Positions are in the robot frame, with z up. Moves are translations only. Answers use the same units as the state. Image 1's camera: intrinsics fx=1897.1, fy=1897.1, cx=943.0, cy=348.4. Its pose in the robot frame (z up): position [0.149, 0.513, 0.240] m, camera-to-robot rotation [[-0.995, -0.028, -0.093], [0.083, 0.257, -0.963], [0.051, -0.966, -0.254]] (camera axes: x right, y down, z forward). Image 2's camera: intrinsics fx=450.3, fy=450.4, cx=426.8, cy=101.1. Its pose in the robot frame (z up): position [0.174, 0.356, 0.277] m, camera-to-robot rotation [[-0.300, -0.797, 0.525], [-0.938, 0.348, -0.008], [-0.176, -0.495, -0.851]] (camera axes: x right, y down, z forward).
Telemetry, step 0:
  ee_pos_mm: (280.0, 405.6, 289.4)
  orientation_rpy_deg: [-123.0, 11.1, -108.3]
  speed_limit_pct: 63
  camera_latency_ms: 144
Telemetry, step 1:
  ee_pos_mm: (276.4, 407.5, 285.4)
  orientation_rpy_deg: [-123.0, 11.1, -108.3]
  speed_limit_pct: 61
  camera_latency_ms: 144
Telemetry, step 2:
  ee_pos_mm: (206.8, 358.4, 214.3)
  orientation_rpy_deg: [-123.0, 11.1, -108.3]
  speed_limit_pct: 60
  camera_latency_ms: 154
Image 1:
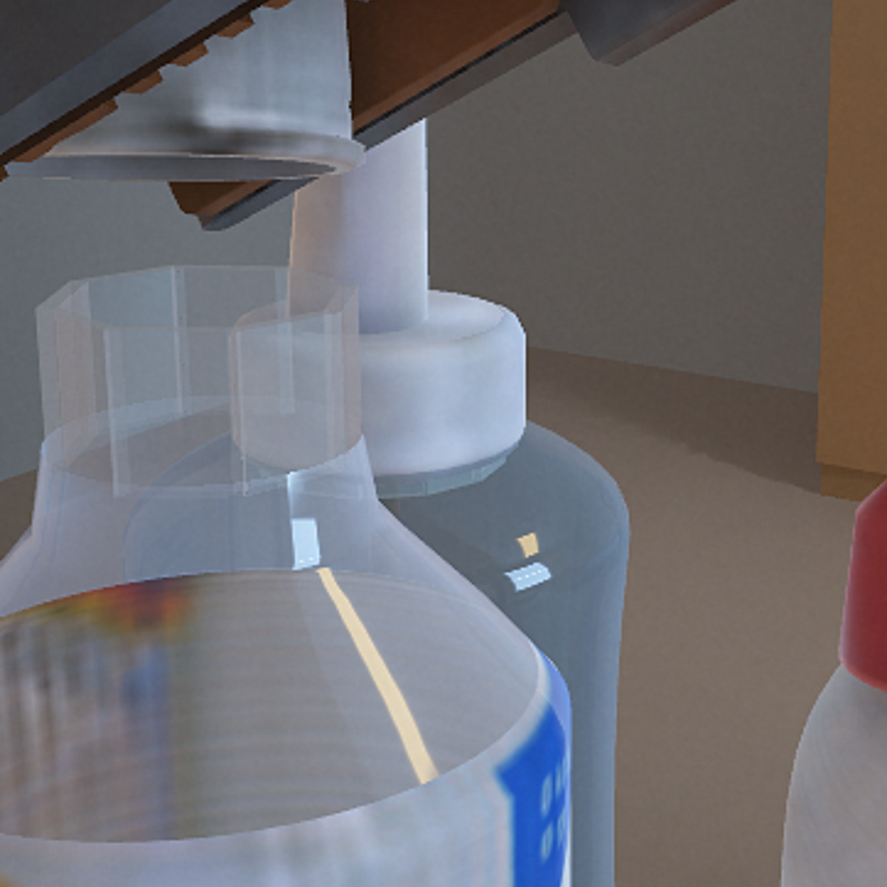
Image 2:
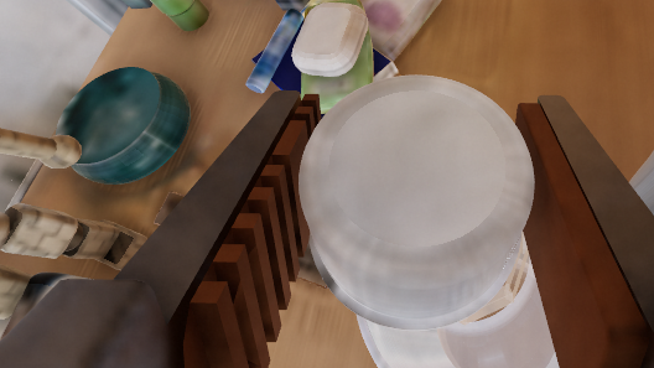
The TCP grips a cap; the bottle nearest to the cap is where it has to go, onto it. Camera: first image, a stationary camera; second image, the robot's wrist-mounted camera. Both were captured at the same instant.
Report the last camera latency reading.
154 ms

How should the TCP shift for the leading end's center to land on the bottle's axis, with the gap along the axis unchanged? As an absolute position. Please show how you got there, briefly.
Now at (206.8, 358.4, 214.3)
Move by (-1.6, -3.9, 0.0)
x: 206.8 - 1.6 = 205.2
y: 358.4 - 3.9 = 354.5
z: 214.3 + 0.0 = 214.3
Answer: (205.2, 354.5, 214.3)

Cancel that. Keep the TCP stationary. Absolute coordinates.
(206.8, 358.4, 214.3)
